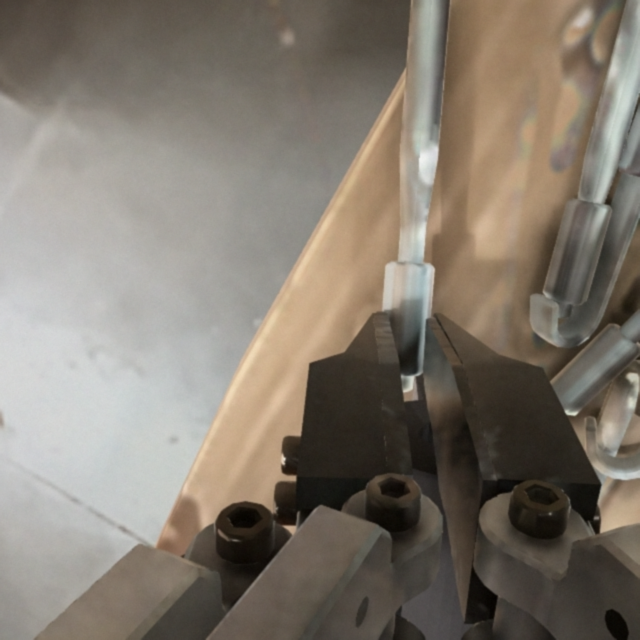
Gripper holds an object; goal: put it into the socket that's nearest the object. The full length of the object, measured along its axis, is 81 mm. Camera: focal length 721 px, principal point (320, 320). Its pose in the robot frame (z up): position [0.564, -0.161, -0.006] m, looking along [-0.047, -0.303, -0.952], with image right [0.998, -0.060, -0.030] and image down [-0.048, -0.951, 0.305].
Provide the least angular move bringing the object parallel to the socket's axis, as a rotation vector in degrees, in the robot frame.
[9, -1, 0]
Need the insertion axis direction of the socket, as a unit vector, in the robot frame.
[-0.12, -0.99, 0.00]
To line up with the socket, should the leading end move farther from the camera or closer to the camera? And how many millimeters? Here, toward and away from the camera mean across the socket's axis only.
closer, 3.7 mm
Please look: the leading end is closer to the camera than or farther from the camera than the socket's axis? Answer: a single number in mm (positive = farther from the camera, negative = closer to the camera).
+3.7
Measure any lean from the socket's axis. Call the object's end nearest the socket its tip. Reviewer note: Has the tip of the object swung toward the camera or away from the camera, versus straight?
The tip has swung 9° toward the camera.
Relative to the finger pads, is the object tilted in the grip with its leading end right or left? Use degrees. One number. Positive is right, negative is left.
-2
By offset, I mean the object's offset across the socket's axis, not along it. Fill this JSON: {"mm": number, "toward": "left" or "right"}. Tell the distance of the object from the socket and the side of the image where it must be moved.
{"mm": 9.6, "toward": "right"}
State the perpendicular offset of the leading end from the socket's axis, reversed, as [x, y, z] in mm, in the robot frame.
[8.9, -1.0, 5.1]
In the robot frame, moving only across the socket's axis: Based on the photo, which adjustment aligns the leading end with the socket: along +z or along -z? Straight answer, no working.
+z
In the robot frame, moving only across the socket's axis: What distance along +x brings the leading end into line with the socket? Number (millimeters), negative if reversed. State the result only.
+8.9
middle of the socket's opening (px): (449, 435)
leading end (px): (400, 390)
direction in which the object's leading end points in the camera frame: [-0.06, 0.99, 0.15]
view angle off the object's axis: 76°
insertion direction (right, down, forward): [-0.06, 0.95, 0.31]
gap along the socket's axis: 5.8 mm
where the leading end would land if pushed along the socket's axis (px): (397, 419)
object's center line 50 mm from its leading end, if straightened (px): (428, 106)
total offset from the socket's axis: 10.3 mm
